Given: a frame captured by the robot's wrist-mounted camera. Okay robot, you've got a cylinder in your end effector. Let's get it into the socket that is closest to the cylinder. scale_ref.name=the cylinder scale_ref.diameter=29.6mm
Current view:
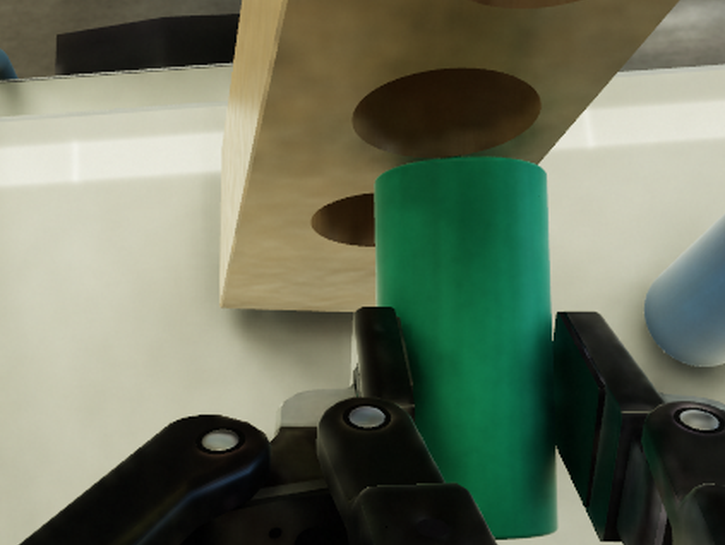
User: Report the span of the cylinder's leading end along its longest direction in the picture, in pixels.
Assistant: 173 px
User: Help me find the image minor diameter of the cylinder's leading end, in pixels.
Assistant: 40 px
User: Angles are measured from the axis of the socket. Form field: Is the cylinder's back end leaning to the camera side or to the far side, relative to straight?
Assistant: The back end leans 11° to the far side.
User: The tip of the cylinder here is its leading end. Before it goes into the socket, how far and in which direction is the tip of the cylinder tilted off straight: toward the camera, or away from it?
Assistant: 11° toward the camera
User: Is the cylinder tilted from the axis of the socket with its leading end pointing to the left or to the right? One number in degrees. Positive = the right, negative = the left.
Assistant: +2
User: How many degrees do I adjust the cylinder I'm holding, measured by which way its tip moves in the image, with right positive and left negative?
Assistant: -2°
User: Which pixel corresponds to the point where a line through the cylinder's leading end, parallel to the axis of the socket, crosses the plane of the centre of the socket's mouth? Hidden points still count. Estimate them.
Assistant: (457, 146)
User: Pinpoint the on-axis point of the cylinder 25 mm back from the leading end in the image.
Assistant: (462, 319)
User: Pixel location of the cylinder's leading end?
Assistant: (459, 177)
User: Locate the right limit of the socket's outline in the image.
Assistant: (541, 107)
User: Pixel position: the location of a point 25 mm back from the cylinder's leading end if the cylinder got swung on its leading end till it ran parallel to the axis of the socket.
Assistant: (467, 314)
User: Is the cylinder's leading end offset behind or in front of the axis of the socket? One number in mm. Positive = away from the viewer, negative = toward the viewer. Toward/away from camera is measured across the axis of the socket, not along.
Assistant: +12
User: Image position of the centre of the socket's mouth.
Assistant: (445, 116)
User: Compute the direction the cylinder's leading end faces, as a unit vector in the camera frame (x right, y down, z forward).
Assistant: [-0.01, -1.00, 0.09]
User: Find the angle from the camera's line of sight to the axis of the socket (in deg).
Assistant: 63°
